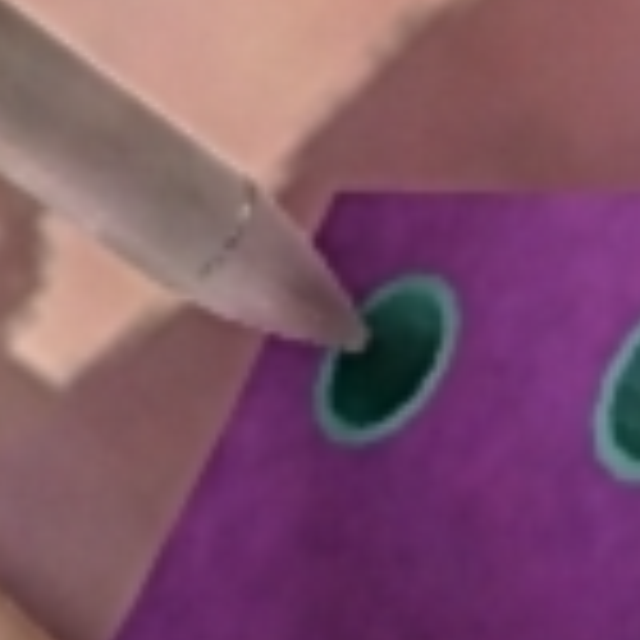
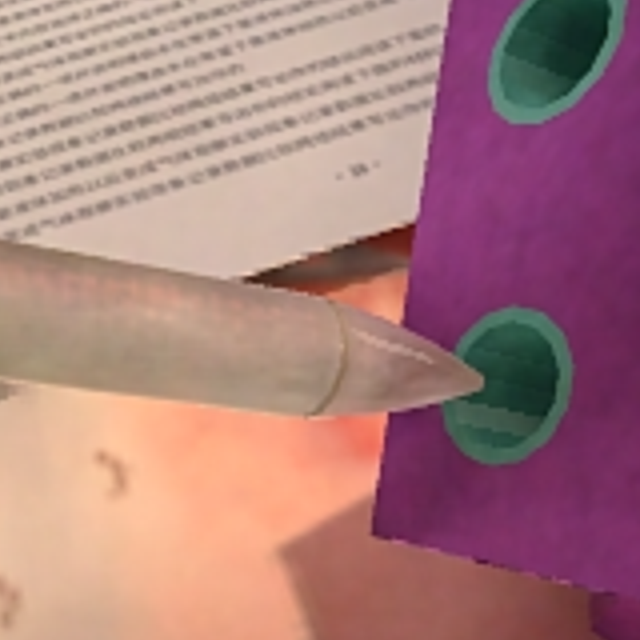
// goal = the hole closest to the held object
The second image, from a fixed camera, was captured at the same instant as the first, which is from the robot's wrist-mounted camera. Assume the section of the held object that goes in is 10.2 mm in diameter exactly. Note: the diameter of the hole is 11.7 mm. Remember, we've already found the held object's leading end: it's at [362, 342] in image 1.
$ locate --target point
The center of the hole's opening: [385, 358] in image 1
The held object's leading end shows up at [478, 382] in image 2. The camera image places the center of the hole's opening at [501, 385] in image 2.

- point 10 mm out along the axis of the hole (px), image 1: [299, 302]
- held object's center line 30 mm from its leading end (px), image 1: [81, 143]
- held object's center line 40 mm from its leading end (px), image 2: [50, 318]
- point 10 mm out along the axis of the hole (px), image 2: [415, 365]
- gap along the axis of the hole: 3 mm
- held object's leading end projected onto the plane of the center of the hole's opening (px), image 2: [500, 387]
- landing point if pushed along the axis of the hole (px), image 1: [384, 357]

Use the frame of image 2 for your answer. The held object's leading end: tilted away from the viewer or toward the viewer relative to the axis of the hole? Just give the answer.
toward

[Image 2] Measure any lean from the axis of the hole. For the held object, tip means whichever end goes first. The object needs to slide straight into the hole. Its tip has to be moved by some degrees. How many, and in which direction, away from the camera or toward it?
2.2 degrees, away from the camera.

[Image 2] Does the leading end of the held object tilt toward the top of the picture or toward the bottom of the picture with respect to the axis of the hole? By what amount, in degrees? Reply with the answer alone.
up, 3.3 deg

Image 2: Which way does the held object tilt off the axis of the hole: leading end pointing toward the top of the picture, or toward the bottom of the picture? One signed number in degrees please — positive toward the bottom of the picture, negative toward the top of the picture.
-3.3

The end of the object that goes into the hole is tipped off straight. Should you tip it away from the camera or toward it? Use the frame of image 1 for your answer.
away

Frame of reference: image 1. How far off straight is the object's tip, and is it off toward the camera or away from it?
3.5°, toward the camera
